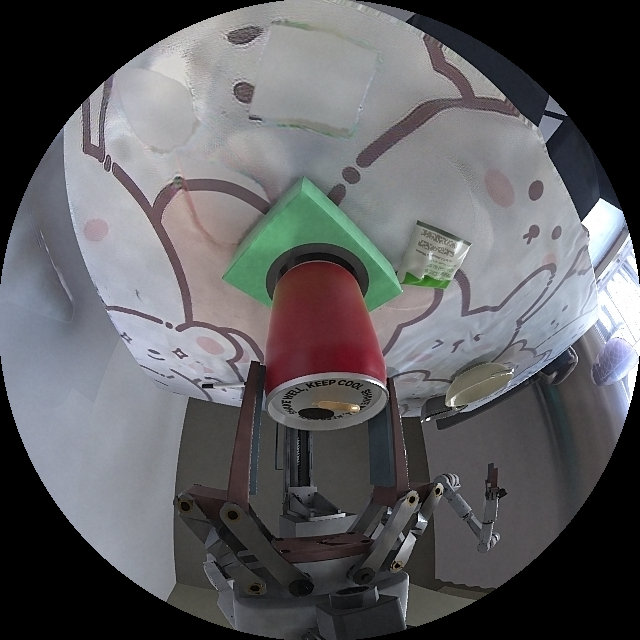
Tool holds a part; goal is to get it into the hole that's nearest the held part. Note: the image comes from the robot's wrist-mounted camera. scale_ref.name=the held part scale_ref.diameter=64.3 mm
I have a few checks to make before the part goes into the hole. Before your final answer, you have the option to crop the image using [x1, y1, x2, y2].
[190, 180, 480, 470]
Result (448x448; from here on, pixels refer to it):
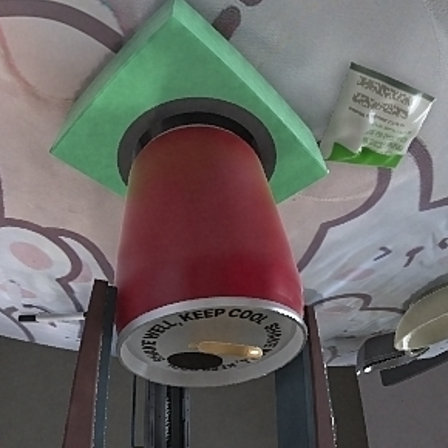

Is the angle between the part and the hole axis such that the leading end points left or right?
left

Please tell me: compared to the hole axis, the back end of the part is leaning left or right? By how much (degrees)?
right, 3°

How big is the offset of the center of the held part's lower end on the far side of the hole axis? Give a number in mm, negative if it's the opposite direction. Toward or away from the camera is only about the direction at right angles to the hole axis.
-0.3

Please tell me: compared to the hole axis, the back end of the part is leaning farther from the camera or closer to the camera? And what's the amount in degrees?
closer, 8°

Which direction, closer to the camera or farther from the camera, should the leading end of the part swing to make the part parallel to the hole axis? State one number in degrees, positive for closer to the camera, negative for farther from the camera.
8
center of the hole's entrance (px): [196, 166]
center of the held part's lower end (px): [196, 181]
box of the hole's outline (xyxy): [132, 111, 261, 208]
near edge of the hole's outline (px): [195, 111]
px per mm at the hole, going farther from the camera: 1.5
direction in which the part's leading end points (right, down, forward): [-0.07, -0.67, 0.74]
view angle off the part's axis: 37°
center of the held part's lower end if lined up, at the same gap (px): [197, 182]
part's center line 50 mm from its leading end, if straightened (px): [198, 271]
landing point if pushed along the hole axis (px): [195, 165]
